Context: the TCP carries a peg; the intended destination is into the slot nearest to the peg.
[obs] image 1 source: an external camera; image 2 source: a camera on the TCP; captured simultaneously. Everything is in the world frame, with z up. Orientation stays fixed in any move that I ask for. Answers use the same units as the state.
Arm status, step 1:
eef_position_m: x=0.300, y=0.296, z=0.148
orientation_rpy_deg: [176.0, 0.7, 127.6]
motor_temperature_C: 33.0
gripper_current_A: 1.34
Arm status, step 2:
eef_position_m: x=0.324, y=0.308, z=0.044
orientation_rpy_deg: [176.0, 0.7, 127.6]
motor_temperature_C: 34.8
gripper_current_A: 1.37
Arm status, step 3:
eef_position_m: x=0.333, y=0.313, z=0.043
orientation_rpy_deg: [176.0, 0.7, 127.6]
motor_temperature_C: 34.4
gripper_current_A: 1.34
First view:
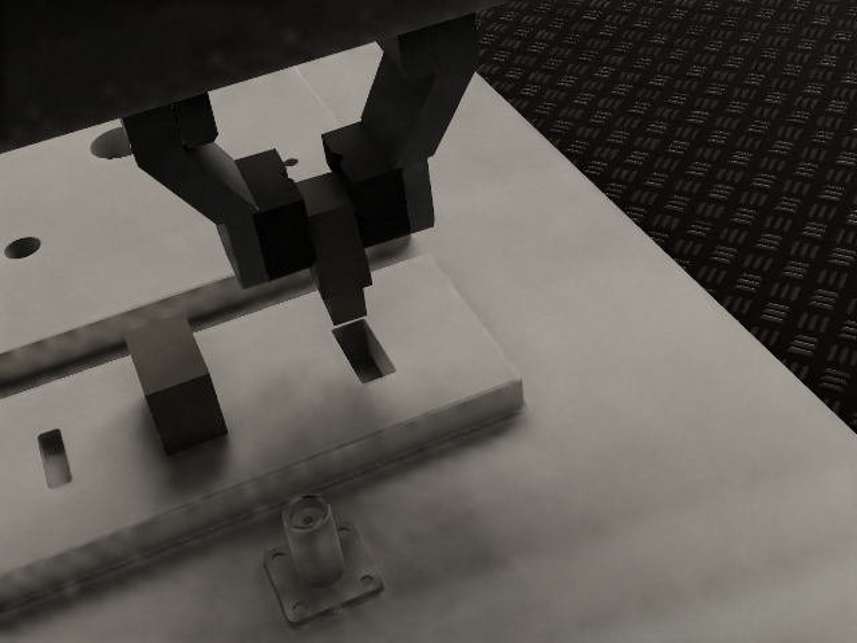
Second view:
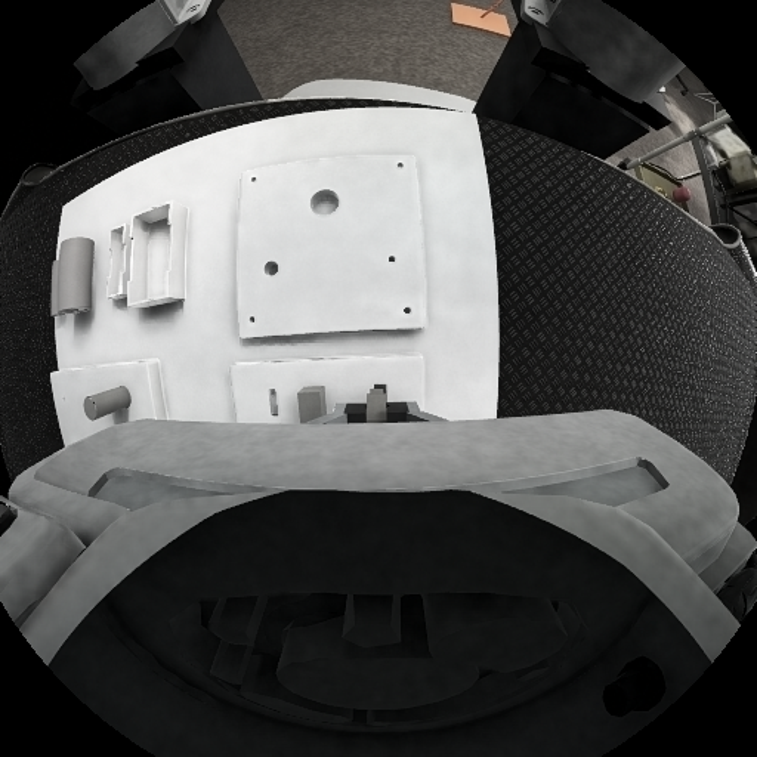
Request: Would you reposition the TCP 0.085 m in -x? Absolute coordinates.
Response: x=0.248, y=0.313, z=0.043
